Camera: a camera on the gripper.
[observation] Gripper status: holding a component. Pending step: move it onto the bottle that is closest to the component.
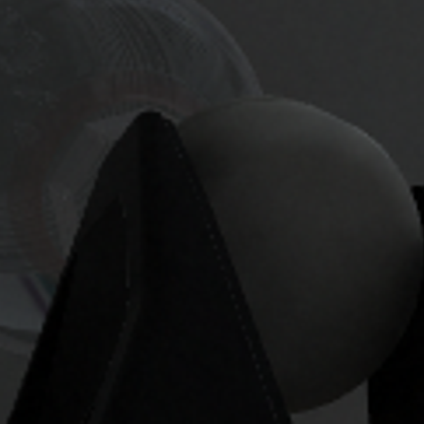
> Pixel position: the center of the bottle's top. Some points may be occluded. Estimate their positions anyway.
(152, 206)
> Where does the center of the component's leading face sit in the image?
(254, 237)
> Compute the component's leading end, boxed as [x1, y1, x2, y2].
[114, 95, 382, 381]
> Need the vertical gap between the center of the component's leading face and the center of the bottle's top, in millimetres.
33
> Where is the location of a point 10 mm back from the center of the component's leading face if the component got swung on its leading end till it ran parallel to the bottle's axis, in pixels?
(290, 259)
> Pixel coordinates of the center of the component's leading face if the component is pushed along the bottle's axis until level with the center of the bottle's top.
(166, 183)
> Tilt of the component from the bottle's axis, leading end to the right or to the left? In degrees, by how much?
2° right
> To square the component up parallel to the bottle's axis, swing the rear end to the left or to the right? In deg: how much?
2° right
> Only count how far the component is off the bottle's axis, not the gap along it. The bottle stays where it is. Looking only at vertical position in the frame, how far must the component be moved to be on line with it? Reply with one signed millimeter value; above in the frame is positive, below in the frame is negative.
-3 mm
